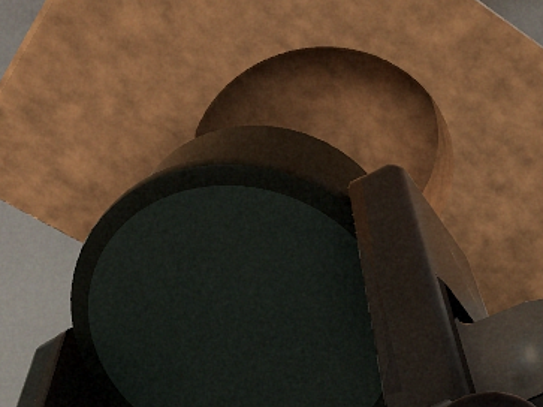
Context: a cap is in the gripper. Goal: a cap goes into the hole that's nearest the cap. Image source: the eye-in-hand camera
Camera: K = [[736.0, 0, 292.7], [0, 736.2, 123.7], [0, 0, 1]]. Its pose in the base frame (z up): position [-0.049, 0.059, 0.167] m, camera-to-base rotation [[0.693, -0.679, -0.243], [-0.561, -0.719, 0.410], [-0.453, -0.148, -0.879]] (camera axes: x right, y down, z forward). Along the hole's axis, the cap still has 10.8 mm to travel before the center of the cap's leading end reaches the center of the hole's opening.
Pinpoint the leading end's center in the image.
(263, 256)

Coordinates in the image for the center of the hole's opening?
(321, 175)

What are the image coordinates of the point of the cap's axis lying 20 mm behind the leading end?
(239, 329)

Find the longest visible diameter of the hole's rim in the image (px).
266 px

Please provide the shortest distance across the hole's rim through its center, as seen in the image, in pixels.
239 px

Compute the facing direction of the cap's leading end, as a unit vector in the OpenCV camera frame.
[0.12, -0.32, 0.94]

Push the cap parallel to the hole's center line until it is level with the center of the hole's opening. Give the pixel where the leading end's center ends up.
(263, 222)

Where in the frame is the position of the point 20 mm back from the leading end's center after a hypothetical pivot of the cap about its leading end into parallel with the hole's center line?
(262, 337)

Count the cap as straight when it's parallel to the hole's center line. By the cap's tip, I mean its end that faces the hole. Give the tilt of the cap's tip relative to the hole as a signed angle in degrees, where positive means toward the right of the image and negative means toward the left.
+8.6°

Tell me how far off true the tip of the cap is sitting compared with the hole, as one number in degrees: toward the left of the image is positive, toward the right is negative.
-8.6°

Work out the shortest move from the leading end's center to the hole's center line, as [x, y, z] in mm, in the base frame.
[13.1, -0.8, -0.7]

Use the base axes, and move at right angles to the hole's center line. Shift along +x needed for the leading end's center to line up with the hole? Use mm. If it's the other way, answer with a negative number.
13.1

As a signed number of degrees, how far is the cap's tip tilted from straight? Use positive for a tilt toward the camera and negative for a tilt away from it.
-3.7°

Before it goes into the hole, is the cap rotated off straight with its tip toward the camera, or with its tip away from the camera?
It's rotated with its tip away from the camera.

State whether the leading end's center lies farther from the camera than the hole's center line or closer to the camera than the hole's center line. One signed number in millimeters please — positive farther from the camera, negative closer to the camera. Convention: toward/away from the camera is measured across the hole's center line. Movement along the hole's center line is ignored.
8.1

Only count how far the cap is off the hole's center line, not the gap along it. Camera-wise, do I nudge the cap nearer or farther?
nearer

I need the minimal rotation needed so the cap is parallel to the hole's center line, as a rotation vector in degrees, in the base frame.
[9, 3, 3]

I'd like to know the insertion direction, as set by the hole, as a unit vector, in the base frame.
[0.00, 0.67, -0.75]
